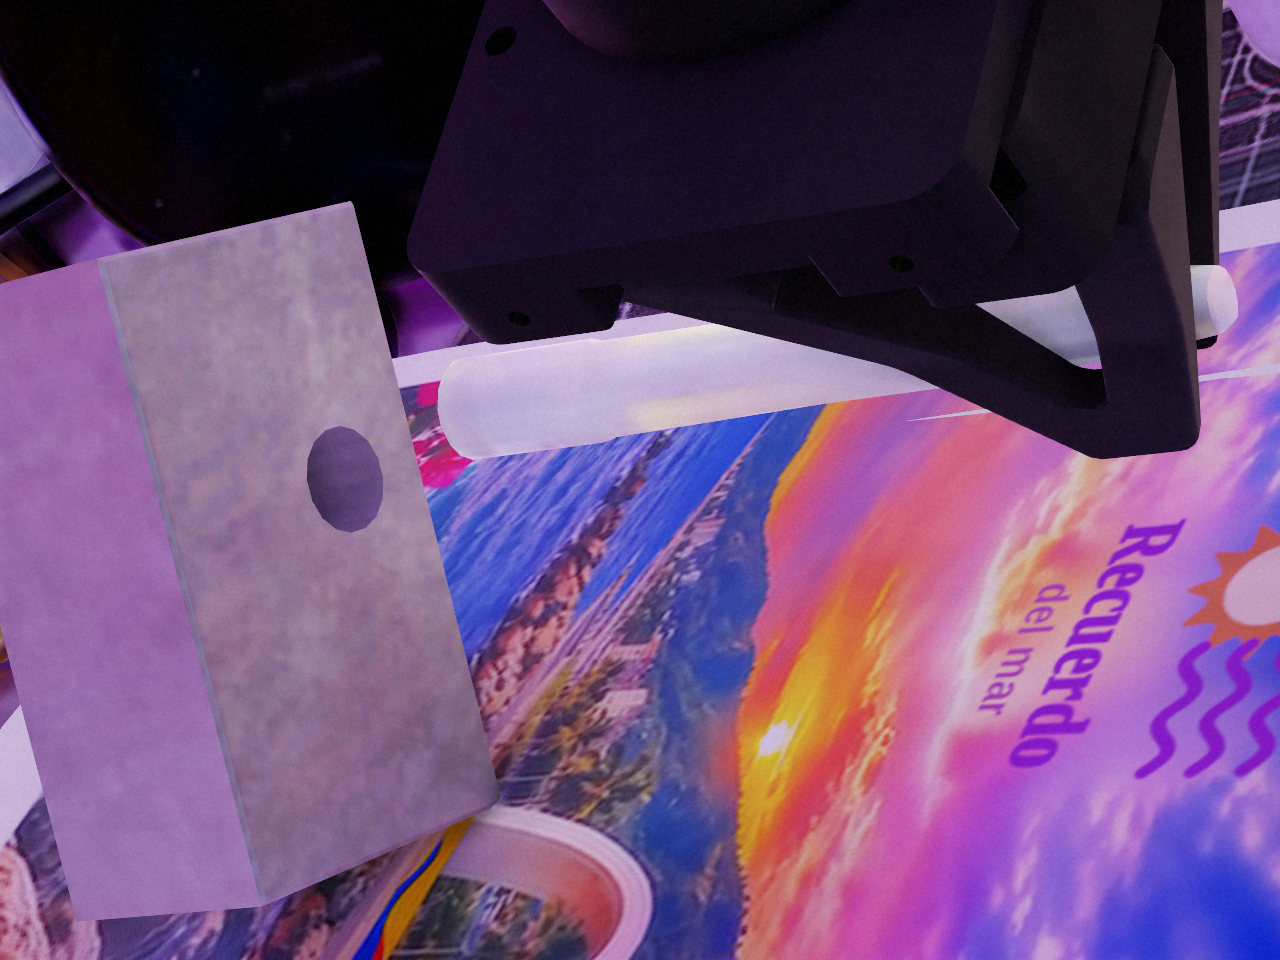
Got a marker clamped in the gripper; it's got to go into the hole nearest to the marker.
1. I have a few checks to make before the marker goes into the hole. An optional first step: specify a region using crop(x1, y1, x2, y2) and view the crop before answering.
crop(280, 160, 850, 730)
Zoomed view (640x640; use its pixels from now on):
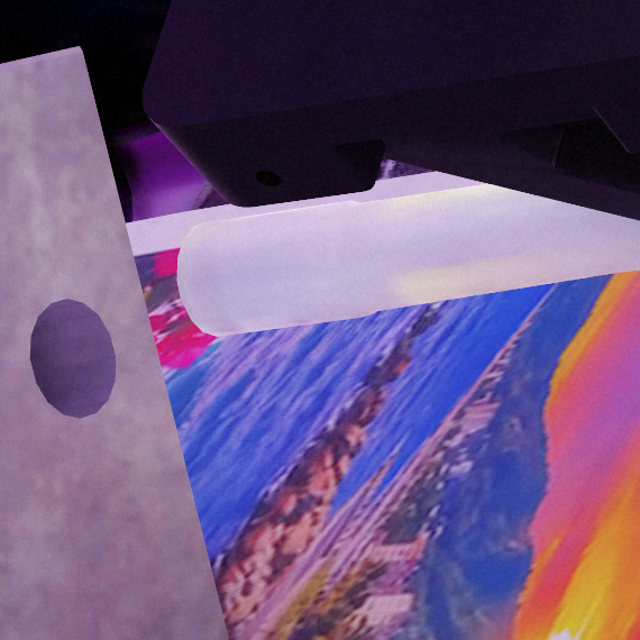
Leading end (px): (203, 280)
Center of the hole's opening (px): (73, 358)
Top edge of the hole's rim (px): (61, 299)
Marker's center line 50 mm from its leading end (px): (555, 226)
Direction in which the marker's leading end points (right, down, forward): [-0.83, 0.11, 0.55]
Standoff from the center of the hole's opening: 22.4 mm
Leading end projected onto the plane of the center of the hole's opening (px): (74, 306)
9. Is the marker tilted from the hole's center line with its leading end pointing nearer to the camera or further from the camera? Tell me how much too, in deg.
Nearer, 7°
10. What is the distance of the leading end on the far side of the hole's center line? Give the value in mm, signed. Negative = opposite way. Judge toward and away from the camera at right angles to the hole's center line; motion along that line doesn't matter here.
+1.9
